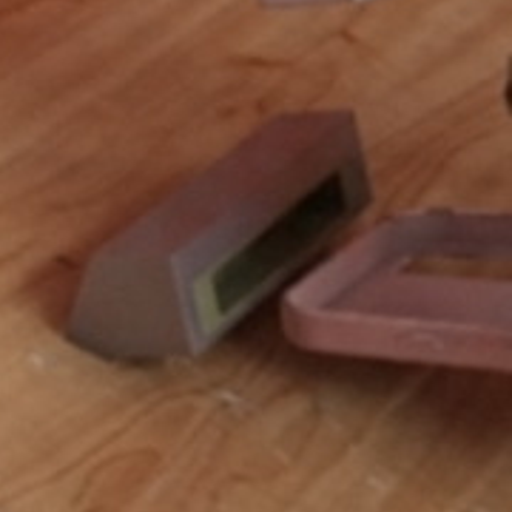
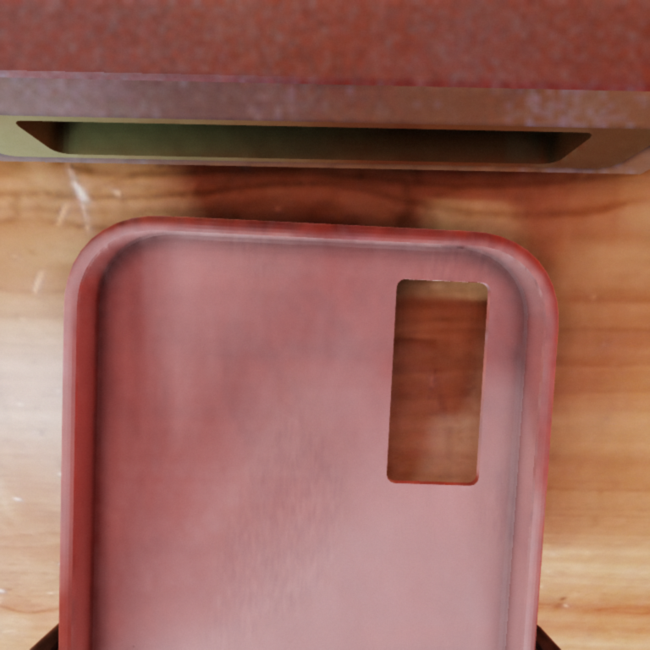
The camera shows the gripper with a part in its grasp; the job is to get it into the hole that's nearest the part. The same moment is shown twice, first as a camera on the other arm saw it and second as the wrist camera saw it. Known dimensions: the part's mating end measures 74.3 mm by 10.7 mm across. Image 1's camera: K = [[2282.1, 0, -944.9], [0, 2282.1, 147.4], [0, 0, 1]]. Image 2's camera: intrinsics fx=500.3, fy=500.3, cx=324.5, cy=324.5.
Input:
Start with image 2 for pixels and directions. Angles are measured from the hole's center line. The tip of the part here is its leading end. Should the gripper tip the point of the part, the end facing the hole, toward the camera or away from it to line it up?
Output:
Away from it
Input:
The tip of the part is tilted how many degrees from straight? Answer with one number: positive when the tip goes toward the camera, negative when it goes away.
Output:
+5°
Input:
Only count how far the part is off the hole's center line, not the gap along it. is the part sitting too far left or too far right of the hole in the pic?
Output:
too far right
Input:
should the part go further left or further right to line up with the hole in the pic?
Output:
further left
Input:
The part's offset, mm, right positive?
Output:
2.1 mm
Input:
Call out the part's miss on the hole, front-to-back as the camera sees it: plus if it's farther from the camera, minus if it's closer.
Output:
+9.6 mm
